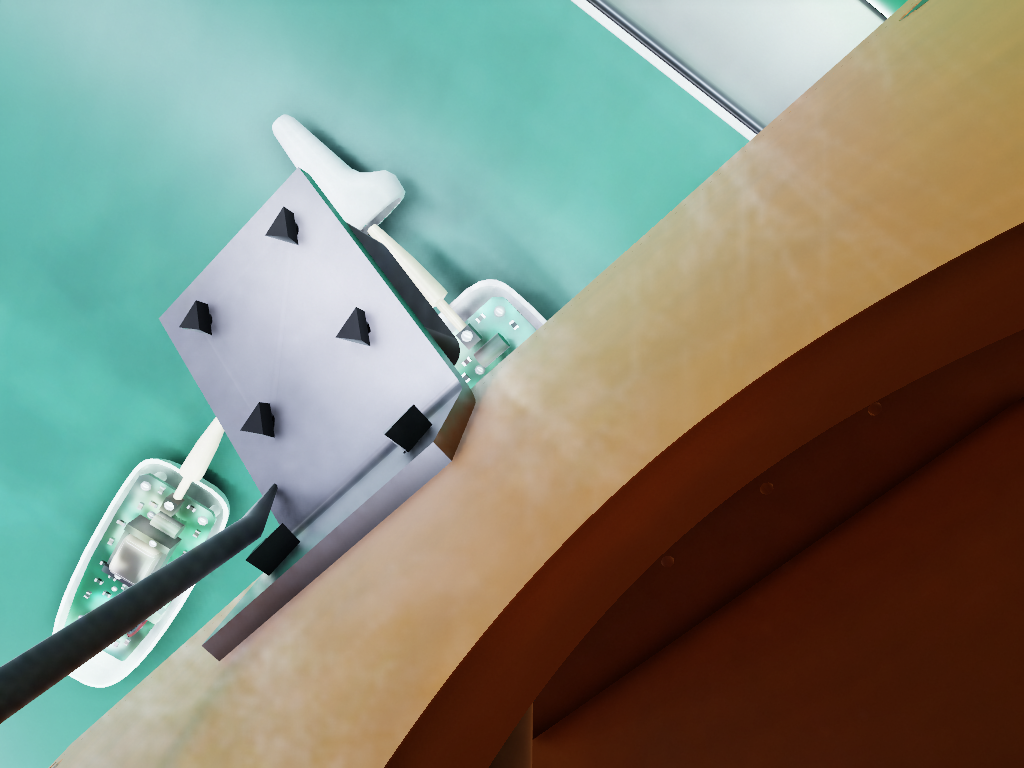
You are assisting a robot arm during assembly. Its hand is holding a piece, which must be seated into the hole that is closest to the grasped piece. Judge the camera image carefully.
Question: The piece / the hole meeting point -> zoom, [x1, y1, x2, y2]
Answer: [300, 140, 460, 300]
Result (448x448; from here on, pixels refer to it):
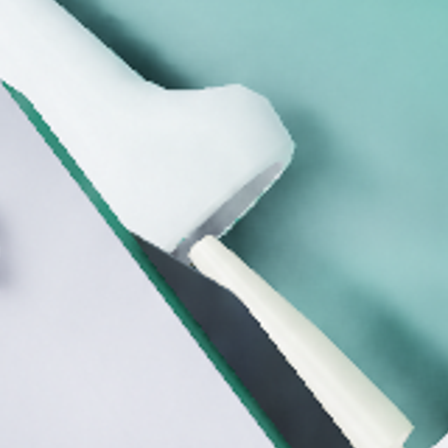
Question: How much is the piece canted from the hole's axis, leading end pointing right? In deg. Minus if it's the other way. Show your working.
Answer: Leading end at [200, 245]
20 mm back along its center line: [353, 414]
If it were straight, that would be at [350, 416]
The difference has a component of 3.9 px right
At about 10.91 px/mm, that's 3.9 / 10.91 = 0.4 mm
Its rear end leans asin(0.4 / 20) = 1° that way, so its leading end points left
Final answer: -1
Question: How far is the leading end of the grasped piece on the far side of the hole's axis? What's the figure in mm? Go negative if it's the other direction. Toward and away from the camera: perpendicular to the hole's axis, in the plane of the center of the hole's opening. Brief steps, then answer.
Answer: Leading end at [200, 245], hole at [199, 239]
Gap along the axis ≈ 2.4 mm
Pushed straight in, it lands at [181, 224]
Its miss has a component of 23.8 px towards the camera
Scale that way ≈ 2.4 px/mm
Offset = 23.8 / 2.4 = 9.9 mm
Final answer: -9.9
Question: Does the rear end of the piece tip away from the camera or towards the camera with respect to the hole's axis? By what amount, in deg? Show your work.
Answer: If it were straight, the piece would be seen about 79° from end-on
It's seen about 78° from end-on
Its rear end leans 79 - 78 = 1° towards the camera, so its leading end points away from the camera
Final answer: towards, 1°
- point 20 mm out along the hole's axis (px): [340, 401]
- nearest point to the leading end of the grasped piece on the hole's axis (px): [216, 259]
